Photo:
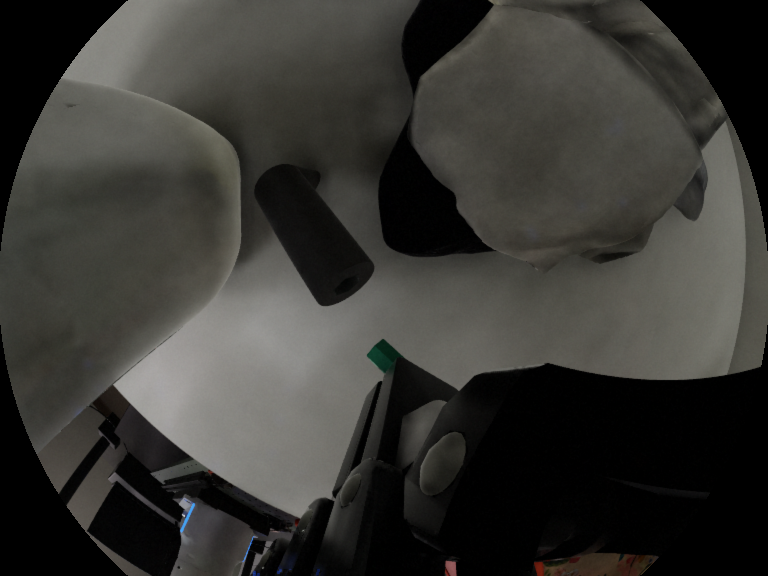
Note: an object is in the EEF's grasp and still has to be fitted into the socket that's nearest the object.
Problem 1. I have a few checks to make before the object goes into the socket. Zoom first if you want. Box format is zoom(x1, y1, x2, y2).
zoom(310, 240, 440, 370)
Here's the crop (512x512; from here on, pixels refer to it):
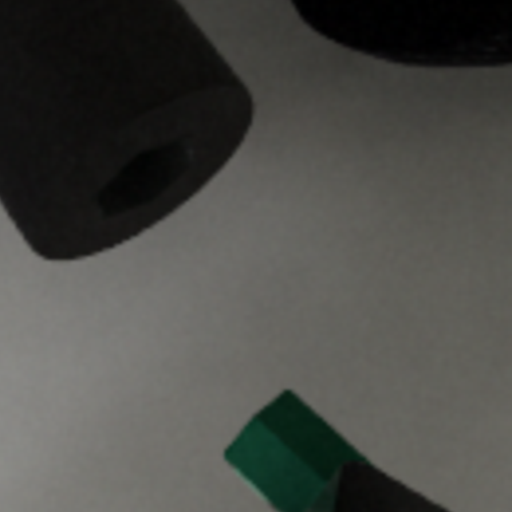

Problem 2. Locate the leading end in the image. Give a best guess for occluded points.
x=255, y=425

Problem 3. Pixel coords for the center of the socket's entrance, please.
x=145, y=178

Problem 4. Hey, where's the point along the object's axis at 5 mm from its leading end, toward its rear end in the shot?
x=302, y=469

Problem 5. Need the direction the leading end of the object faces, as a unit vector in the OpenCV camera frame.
[-0.73, -0.63, 0.29]

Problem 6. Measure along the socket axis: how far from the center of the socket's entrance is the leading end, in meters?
0.0181 m

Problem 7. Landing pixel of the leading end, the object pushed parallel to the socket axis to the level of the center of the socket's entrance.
x=126, y=245

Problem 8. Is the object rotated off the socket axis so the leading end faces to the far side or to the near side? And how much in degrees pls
2 degrees to the far side

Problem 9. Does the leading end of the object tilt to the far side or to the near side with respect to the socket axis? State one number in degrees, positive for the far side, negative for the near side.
2

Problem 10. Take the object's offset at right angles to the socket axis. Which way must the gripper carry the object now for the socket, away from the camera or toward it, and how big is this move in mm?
Toward the camera, 9.8 mm.

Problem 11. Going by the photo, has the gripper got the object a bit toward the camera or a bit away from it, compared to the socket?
A bit away from the camera, 9.8 mm.

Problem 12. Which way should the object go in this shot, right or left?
It should go right.

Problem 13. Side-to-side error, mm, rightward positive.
-4.2 mm

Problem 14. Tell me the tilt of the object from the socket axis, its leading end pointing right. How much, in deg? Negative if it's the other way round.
-11

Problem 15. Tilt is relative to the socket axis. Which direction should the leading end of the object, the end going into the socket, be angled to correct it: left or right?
right
